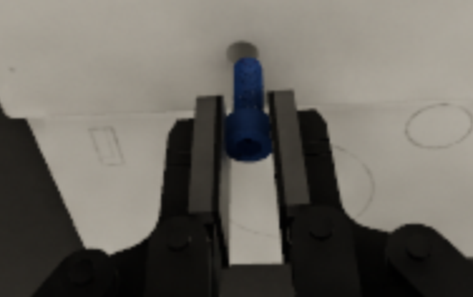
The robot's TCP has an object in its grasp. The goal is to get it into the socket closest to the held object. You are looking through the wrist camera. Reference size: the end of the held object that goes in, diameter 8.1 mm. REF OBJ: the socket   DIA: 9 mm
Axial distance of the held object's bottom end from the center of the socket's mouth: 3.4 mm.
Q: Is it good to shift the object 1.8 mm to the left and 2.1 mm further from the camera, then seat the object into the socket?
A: Not yet. That move goes the wrong way. Tilt the object's back end 2° nearer to the camera, pivoting on its leading end. Move the object 1.8 mm to the left and 2.1 mm nearer to the camera. Then slide it straight in.
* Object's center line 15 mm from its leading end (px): (248, 108)
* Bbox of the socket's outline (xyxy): [226, 41, 258, 65]
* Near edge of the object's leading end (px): (248, 57)
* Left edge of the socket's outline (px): (226, 53)
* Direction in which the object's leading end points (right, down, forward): [-0.02, -0.70, 0.72]
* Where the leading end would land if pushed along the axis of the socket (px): (248, 59)
